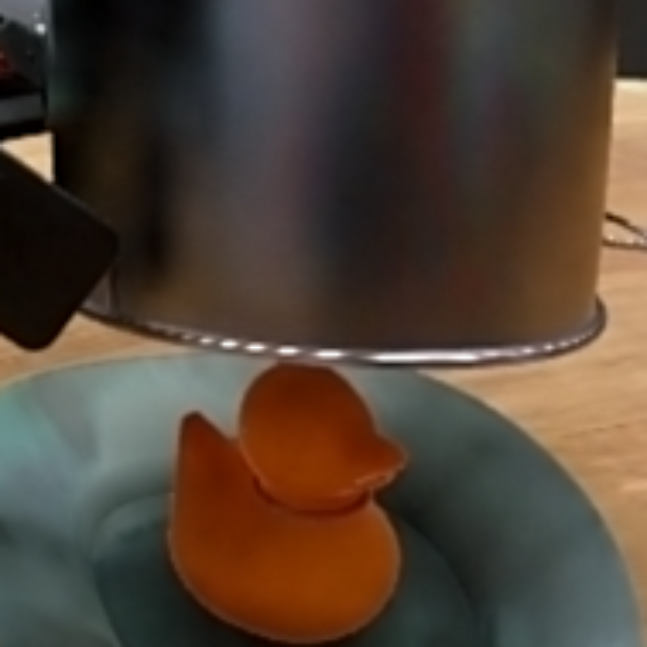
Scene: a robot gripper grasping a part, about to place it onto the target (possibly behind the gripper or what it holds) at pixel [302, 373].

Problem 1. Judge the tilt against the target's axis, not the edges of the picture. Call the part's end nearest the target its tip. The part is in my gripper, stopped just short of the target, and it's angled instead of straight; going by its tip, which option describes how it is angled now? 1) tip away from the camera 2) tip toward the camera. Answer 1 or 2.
2

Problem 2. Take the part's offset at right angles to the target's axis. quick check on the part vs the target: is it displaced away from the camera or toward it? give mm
away from the camera, 11.0 mm

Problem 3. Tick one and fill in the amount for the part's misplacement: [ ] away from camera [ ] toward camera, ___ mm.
Away from camera, 11.0 mm

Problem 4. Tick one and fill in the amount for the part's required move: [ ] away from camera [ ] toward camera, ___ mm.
Toward camera, 11.0 mm

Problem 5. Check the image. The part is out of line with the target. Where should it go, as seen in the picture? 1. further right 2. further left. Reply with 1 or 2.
2
